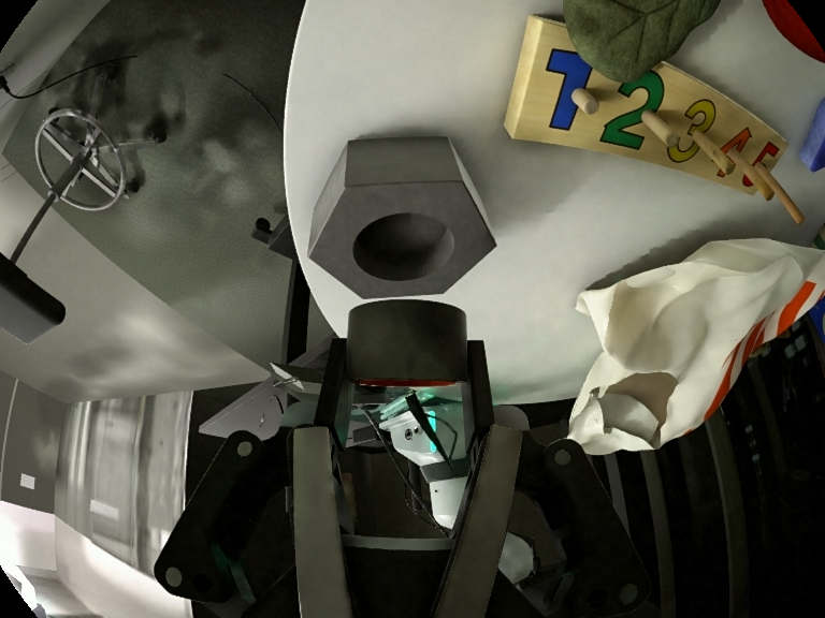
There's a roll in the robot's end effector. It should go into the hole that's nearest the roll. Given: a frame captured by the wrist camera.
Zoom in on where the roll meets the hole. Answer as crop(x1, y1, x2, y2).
crop(220, 160, 510, 450)
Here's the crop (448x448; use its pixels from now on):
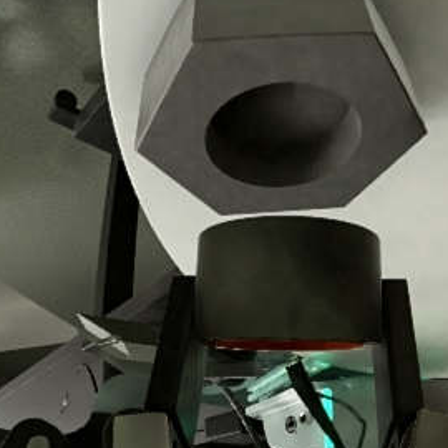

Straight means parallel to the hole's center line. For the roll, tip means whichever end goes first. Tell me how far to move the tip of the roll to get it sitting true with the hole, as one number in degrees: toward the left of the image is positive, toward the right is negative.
7°

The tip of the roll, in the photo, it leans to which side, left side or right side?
right

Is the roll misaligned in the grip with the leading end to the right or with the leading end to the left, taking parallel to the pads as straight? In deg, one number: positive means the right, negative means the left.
0

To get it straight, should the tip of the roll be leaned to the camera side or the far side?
Lean it 15° to the far side.

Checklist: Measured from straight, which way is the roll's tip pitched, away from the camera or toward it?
The tip is pitched 15° toward the camera.

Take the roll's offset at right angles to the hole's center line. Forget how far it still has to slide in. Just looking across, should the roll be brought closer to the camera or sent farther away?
farther away

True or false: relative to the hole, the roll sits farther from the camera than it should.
False
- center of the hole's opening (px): [283, 140]
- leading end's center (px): [289, 242]
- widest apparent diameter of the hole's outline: 157 px
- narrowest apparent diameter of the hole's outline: 104 px
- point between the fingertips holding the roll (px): [289, 296]
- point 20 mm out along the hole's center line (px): [289, 195]
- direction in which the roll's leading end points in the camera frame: [0.01, -0.96, 0.29]
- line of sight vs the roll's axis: 75°
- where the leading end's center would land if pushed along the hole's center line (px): [278, 135]
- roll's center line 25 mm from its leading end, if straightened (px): [298, 335]
